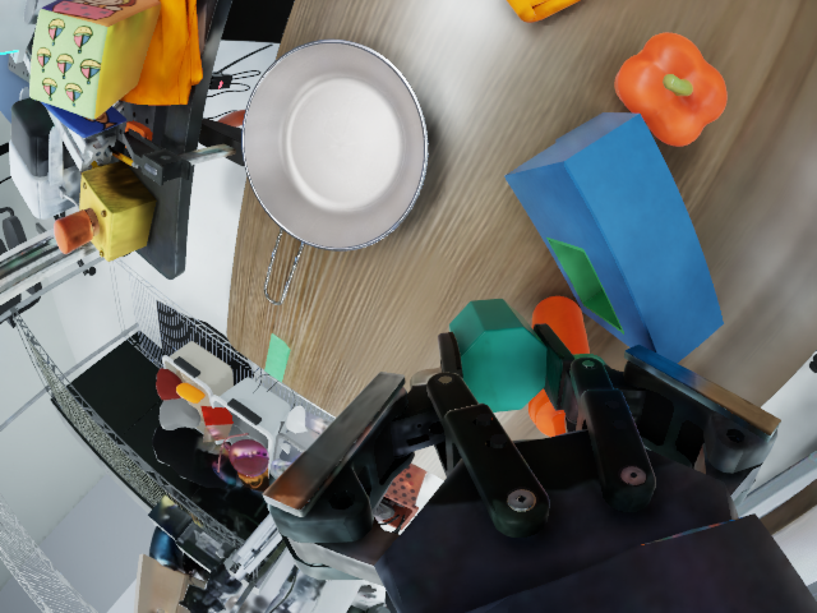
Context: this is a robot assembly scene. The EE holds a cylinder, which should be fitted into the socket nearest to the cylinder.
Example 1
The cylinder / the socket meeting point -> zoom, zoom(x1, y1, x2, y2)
zoom(390, 150, 690, 450)
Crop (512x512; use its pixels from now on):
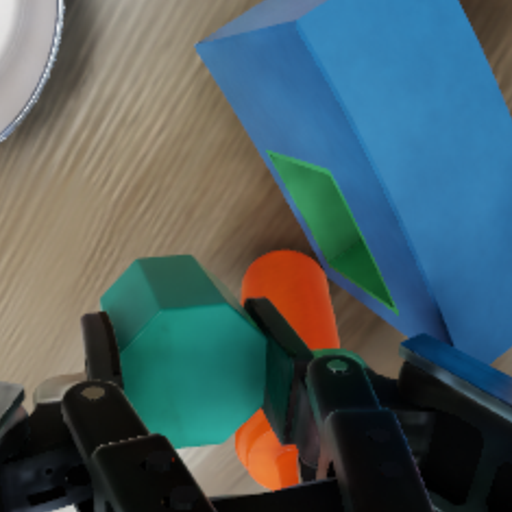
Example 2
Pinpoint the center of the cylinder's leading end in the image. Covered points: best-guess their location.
[228, 294]
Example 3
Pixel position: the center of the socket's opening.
[329, 226]
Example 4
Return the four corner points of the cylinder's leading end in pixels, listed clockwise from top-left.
[186, 249], [231, 290], [276, 347], [224, 299]
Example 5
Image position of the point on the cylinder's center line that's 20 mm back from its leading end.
[174, 349]
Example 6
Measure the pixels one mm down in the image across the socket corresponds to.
3.8
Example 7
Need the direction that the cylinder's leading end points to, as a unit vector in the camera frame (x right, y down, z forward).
[0.64, -0.73, -0.24]
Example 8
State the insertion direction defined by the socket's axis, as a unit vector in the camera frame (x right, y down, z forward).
[0.82, -0.55, -0.17]
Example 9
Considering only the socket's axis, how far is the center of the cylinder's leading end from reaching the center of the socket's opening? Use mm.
33 mm
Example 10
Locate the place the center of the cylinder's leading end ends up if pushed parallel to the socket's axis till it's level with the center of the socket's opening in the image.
[331, 223]
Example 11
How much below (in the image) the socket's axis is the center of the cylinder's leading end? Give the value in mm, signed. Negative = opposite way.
0
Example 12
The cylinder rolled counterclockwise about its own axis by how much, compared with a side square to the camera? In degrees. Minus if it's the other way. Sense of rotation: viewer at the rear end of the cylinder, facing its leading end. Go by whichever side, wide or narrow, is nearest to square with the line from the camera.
-25
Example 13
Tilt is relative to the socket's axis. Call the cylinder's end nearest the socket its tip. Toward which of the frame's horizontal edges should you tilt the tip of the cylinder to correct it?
Toward the bottom edge
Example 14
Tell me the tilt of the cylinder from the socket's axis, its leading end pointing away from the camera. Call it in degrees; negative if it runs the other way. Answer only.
-7
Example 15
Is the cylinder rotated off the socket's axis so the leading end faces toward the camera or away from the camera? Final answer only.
Toward
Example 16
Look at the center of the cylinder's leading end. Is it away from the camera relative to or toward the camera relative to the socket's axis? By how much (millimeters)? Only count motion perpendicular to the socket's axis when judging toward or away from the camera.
Can't tell exactly from this view: somewhere between 12 mm toward and 1 mm toward. A closer look or another angle would help.
